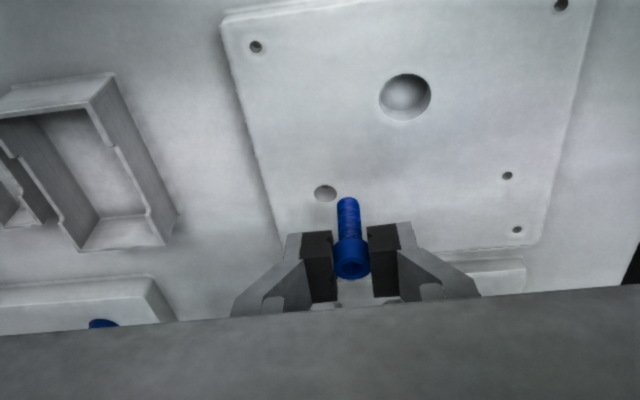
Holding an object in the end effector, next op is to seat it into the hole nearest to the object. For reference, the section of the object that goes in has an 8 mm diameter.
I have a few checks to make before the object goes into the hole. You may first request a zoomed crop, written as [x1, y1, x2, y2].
[290, 130, 450, 290]
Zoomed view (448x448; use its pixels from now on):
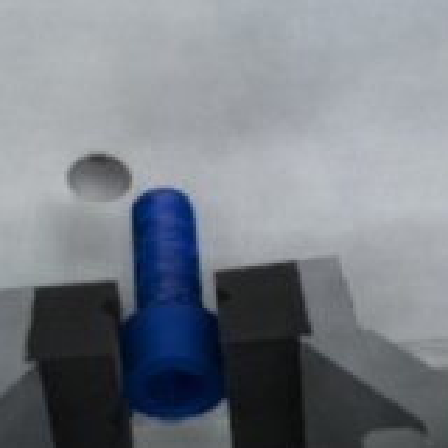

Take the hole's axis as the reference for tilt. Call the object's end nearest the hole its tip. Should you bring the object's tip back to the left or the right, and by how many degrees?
The right, 2.0°

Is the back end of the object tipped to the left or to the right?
right

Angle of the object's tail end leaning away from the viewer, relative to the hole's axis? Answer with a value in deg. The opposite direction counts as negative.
+5.5

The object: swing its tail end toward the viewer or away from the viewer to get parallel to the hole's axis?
Toward

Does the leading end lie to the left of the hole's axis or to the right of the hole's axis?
Right

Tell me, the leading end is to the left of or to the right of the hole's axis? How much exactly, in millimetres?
Right, 8.6 mm

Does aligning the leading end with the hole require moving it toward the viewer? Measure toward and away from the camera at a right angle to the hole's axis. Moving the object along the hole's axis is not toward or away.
No
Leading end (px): (162, 209)
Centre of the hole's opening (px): (98, 180)
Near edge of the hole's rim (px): (98, 155)
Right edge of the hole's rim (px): (130, 180)
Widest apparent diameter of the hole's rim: 63 px
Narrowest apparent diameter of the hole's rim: 48 px
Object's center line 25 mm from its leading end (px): (173, 366)
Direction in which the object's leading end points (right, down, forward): [-0.01, -0.71, 0.70]
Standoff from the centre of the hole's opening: 14.2 mm
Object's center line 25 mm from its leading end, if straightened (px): (166, 353)
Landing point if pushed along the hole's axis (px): (160, 142)
